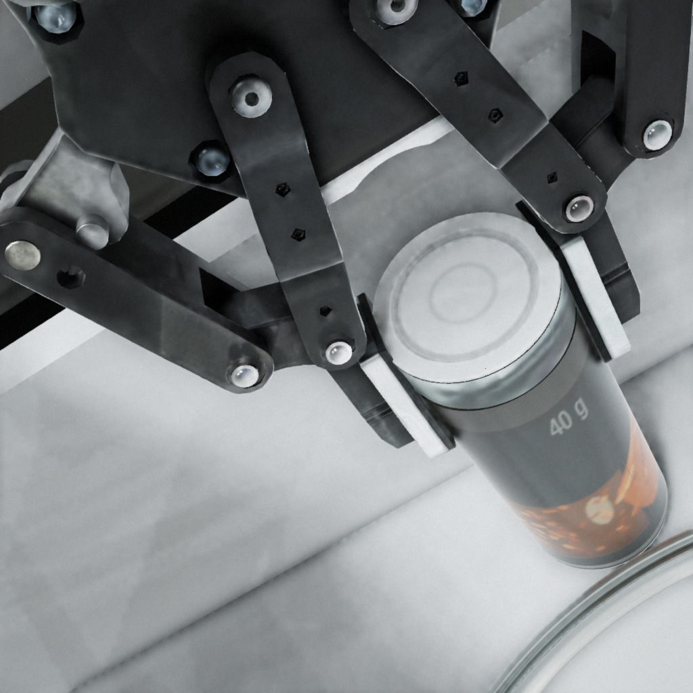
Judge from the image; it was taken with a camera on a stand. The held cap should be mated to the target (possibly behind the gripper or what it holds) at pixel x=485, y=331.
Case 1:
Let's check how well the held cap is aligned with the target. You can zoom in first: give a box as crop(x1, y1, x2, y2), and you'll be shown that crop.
crop(370, 200, 650, 480)
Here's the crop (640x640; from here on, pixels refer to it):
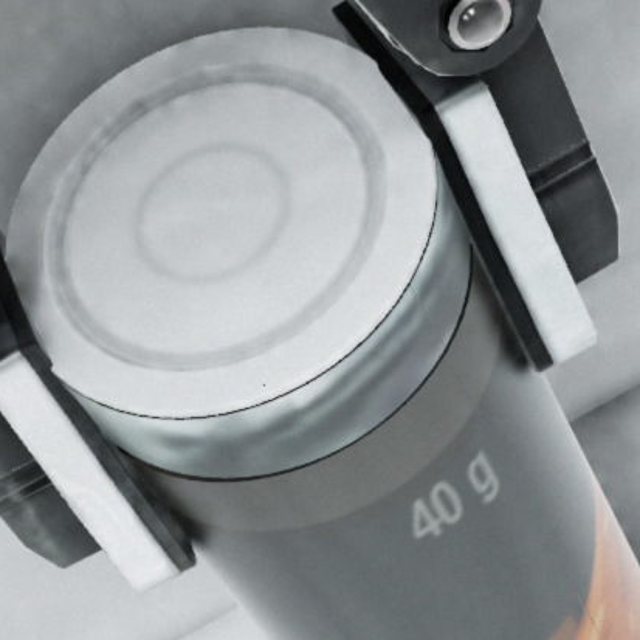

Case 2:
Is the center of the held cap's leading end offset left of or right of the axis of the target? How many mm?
Right, 0.2 mm

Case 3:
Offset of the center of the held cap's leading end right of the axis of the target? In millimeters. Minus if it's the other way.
0.2

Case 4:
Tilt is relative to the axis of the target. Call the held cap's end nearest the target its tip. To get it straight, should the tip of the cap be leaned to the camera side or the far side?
Lean it 6° to the camera side.

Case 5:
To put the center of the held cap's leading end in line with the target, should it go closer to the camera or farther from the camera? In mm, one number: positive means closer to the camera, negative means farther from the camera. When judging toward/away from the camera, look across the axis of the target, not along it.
-0.3

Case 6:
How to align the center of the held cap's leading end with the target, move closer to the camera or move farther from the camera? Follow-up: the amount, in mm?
Farther, 0.3 mm

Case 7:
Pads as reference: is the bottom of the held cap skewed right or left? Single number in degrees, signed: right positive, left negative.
1

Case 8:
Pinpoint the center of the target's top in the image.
[263, 299]

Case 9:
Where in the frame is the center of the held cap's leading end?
[255, 282]

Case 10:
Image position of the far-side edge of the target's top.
[183, 173]

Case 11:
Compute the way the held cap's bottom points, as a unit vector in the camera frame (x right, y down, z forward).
[0.42, 0.48, 0.77]

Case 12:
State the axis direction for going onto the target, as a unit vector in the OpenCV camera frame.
[0.46, 0.55, 0.69]

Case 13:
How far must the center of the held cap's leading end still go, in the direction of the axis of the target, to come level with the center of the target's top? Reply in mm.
2.9 mm

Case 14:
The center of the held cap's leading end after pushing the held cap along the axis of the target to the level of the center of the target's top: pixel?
[266, 300]

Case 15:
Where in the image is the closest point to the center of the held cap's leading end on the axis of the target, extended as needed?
[252, 282]
